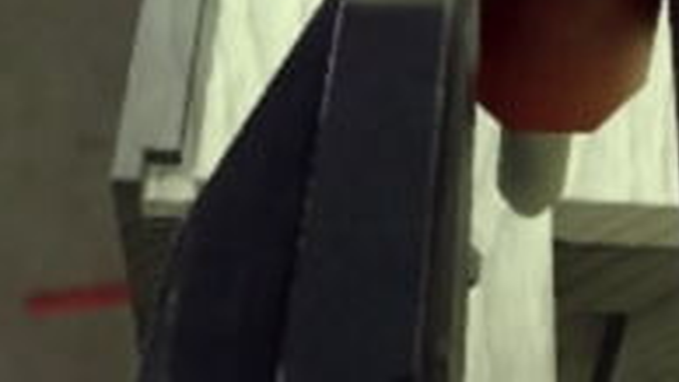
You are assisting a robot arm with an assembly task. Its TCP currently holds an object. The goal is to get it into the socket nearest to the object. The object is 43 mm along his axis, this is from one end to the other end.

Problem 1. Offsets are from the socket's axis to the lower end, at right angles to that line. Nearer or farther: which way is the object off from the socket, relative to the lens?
Nearer

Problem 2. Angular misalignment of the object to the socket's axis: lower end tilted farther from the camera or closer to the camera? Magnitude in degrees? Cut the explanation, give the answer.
1° farther

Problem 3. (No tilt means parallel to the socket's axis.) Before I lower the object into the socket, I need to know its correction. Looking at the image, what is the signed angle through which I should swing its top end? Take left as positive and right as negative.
-2°

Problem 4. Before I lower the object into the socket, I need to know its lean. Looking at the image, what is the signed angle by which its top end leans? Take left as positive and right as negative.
2°

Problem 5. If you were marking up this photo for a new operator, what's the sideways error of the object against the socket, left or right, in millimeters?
Right, 7 mm

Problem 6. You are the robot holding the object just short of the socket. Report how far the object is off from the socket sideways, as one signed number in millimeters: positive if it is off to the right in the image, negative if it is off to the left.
+7 mm
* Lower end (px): (527, 203)
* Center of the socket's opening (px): (448, 260)
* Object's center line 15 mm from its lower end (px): (539, 108)
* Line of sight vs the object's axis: 30°

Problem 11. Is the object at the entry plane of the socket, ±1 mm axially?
No
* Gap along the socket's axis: 30 mm
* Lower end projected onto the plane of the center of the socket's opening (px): (500, 360)
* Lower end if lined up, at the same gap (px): (467, 97)
